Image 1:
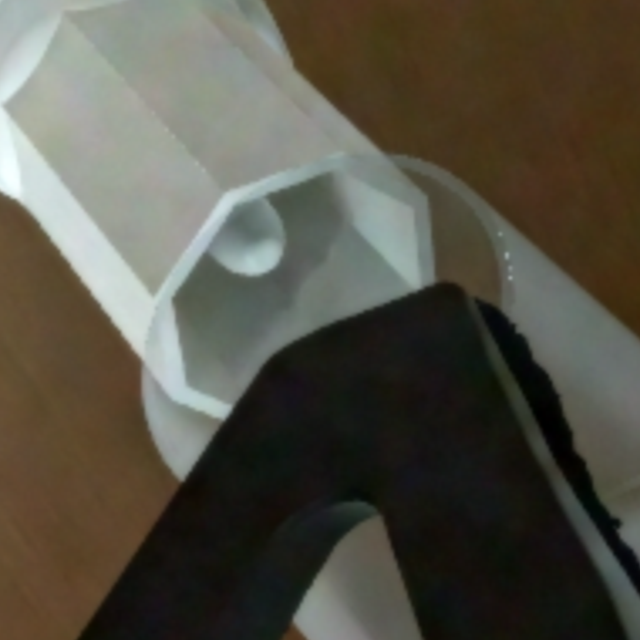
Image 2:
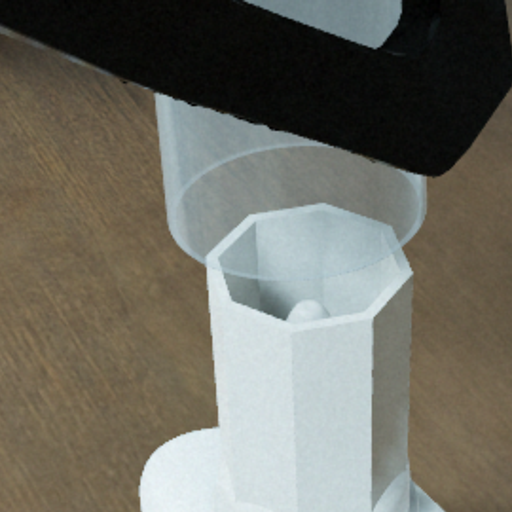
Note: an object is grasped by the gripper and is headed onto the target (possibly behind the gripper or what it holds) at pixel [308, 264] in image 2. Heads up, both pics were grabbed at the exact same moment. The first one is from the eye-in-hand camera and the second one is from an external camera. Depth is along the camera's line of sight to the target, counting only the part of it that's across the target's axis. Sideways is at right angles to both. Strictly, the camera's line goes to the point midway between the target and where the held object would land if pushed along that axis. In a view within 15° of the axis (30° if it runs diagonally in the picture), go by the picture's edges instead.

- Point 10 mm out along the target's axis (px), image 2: [306, 199]
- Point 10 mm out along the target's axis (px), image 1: [357, 361]
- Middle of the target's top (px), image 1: [300, 297]
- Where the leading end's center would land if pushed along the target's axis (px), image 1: [288, 289]
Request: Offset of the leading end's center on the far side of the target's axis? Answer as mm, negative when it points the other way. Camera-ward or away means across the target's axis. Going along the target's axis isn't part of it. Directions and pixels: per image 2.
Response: 1
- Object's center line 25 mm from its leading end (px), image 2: [284, 17]
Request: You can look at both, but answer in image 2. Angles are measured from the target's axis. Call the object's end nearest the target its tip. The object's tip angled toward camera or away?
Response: toward
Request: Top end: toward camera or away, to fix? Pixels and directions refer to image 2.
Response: toward
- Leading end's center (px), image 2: [296, 207]
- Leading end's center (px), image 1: [333, 340]
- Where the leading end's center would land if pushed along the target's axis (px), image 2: [298, 260]
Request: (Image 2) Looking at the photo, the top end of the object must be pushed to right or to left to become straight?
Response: right
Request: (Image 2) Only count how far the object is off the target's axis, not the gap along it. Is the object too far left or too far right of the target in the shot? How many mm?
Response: Left, 1 mm
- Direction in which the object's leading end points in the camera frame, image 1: [-0.46, -0.40, 0.80]
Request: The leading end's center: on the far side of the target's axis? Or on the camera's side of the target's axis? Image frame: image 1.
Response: Camera's side
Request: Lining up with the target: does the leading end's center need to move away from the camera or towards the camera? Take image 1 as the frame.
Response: Away
